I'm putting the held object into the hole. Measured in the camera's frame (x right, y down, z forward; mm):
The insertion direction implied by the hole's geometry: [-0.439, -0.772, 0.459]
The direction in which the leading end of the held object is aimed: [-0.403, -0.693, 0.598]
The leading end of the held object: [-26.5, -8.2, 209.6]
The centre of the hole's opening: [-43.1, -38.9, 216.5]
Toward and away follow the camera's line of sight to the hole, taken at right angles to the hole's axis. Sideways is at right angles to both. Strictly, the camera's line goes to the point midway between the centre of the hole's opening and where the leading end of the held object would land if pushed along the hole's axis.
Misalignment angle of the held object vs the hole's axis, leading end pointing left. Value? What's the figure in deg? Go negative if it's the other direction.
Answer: -1
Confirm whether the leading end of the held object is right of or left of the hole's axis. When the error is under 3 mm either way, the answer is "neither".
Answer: neither
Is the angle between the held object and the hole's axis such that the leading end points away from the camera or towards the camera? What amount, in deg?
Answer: Away, 9°
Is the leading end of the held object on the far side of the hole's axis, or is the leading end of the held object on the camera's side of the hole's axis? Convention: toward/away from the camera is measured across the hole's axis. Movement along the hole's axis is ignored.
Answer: Far side
